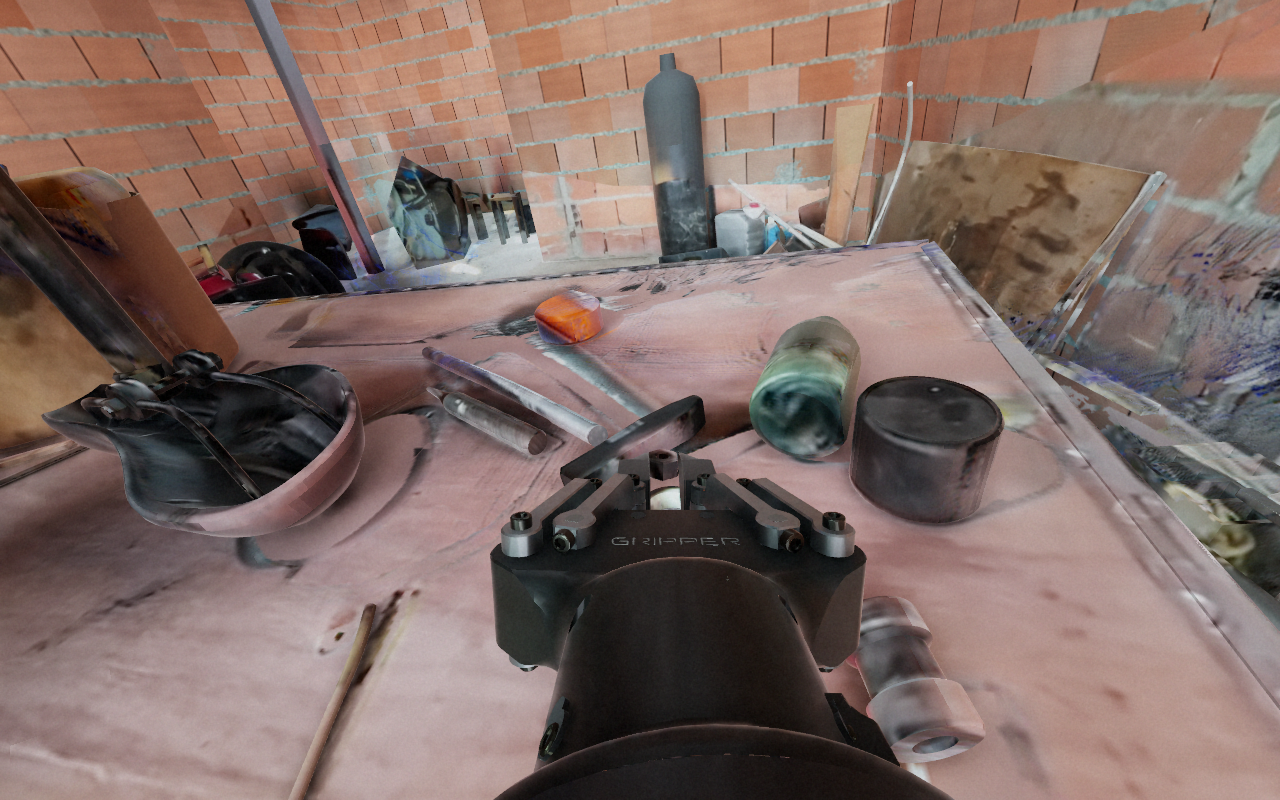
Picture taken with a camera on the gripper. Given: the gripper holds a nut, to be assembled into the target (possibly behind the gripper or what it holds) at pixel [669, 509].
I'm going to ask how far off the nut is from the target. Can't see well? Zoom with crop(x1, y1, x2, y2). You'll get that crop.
crop(610, 430, 740, 560)
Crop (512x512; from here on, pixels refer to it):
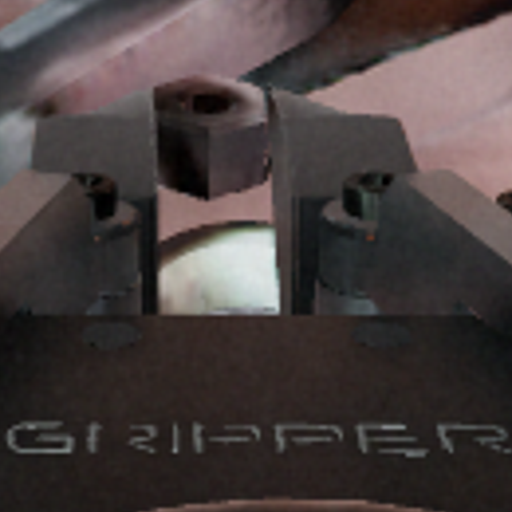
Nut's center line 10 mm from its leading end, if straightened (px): (197, 109)
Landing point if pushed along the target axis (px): (231, 338)
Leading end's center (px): (206, 172)
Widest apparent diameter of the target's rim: 191 px
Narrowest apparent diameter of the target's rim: 139 px
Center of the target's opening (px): (232, 312)
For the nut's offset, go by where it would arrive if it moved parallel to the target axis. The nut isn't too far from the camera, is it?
No, it isn't.
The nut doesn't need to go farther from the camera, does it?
Yes, it does.
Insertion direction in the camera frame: [0.14, 0.83, 0.53]
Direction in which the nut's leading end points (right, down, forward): [0.01, 0.93, 0.36]
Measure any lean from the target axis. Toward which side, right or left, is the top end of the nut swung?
right
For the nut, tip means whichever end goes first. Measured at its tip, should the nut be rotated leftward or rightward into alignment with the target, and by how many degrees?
Rightward, 7.7°
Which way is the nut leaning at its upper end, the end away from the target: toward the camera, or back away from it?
Back away from it
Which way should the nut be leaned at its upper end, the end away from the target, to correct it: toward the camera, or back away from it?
Toward the camera
